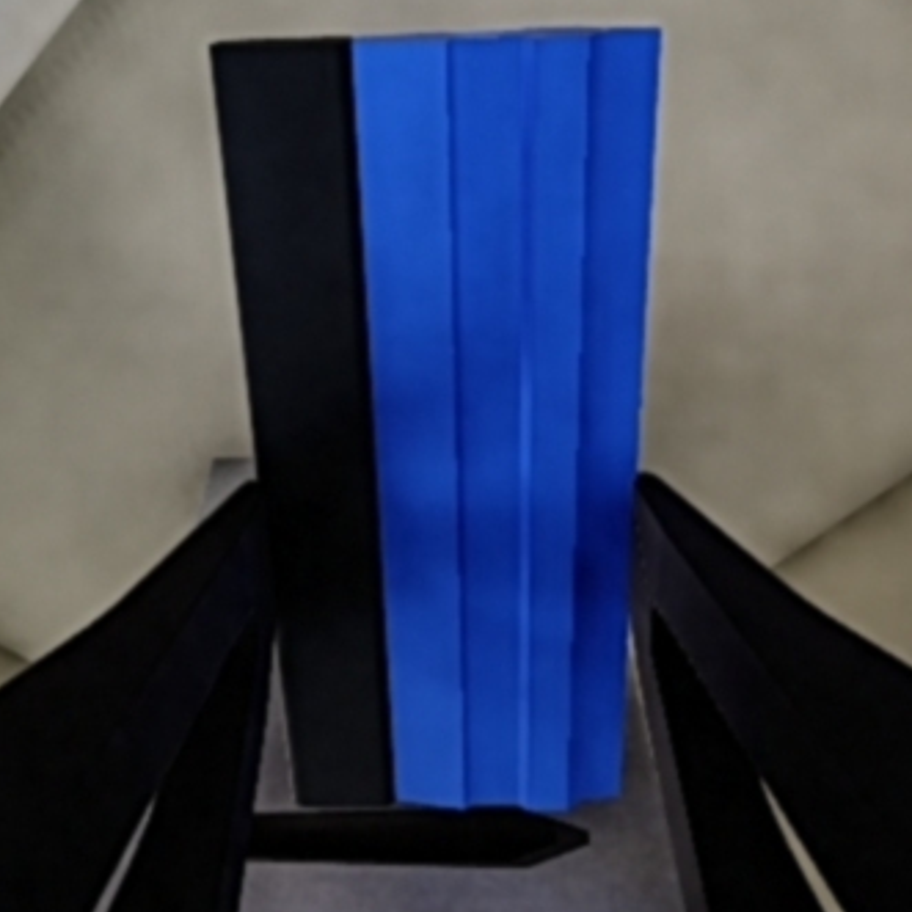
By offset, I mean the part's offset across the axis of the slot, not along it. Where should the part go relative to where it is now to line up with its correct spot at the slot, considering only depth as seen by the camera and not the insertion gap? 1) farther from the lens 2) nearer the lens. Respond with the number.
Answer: 1

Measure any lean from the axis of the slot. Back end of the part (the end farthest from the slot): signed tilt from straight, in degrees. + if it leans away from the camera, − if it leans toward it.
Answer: 7°

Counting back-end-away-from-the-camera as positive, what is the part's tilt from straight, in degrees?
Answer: 7 degrees

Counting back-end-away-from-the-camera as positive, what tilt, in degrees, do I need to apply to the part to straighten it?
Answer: -7 degrees

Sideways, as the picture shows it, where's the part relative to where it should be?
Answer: Too far right
